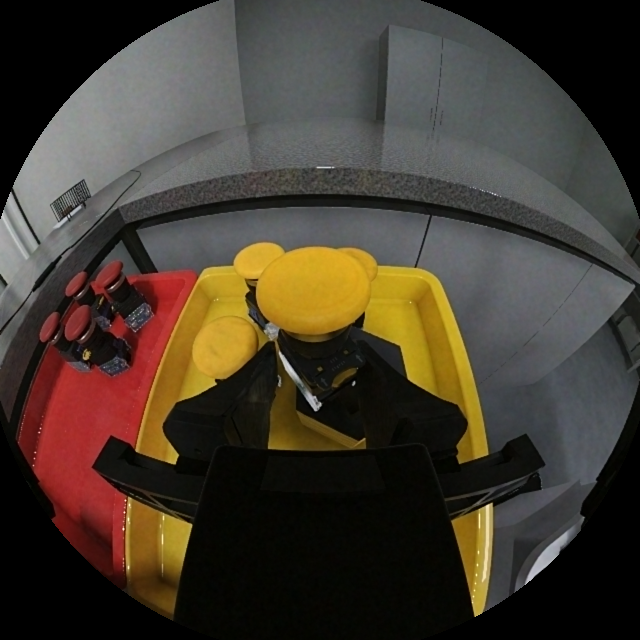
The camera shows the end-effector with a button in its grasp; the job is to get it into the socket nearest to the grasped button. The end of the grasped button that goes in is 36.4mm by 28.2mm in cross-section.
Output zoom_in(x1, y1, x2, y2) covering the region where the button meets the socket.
zoom_in(210, 200, 460, 450)
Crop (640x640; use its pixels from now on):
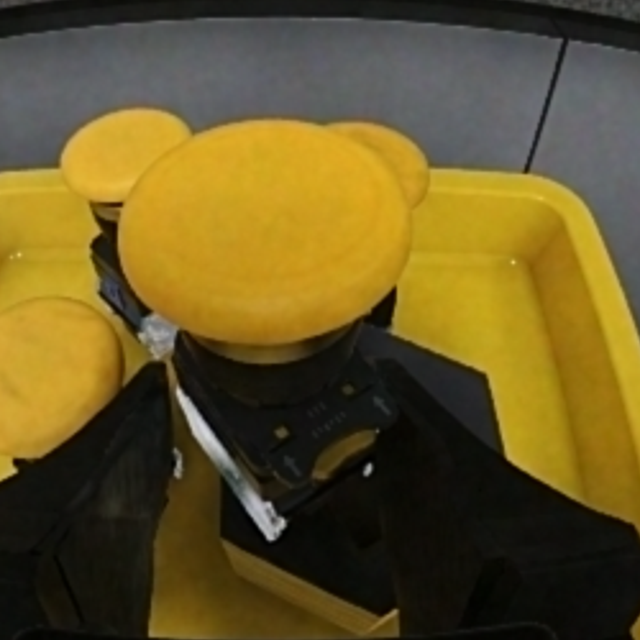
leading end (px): (282, 452)
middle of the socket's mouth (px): (367, 450)
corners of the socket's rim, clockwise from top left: (268, 419), (371, 362), (467, 479), (361, 552)
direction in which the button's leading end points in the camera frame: [0.03, 0.62, 0.79]
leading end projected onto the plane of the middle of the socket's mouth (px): (282, 458)
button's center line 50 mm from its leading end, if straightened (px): (277, 319)

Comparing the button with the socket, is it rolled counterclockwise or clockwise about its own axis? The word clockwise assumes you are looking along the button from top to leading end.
counterclockwise

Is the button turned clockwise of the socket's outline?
No.

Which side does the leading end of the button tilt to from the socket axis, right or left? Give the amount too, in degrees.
right, 1°

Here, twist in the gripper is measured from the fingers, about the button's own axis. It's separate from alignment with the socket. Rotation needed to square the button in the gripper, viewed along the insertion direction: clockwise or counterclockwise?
Clockwise

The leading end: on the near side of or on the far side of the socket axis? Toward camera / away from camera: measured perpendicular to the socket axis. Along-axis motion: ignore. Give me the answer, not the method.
near side

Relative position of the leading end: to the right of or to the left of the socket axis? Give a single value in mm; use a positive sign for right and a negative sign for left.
-19
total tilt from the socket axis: 1°
